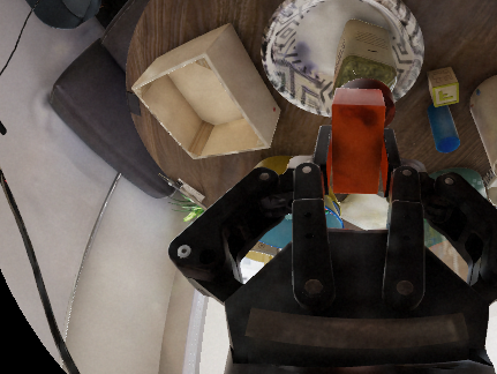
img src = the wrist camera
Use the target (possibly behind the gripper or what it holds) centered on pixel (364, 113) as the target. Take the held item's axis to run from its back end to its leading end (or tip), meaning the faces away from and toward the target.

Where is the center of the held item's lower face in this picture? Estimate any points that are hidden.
(357, 131)
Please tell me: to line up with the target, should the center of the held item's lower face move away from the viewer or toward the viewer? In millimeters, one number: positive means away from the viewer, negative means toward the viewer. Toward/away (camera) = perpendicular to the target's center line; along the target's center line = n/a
0.0
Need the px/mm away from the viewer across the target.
1.0
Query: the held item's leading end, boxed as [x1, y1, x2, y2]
[335, 87, 381, 168]
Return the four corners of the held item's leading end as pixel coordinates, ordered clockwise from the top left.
(335, 87), (381, 89), (375, 168), (335, 167)
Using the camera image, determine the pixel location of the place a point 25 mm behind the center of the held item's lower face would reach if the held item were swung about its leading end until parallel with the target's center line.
(356, 161)
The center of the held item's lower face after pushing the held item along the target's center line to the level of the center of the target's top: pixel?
(357, 113)
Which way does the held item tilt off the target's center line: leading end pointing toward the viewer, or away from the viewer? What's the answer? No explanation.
away
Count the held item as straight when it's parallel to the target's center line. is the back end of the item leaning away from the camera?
no
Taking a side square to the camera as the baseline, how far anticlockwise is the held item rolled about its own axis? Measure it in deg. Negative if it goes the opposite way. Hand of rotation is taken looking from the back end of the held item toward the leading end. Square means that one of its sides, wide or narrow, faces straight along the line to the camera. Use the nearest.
-1
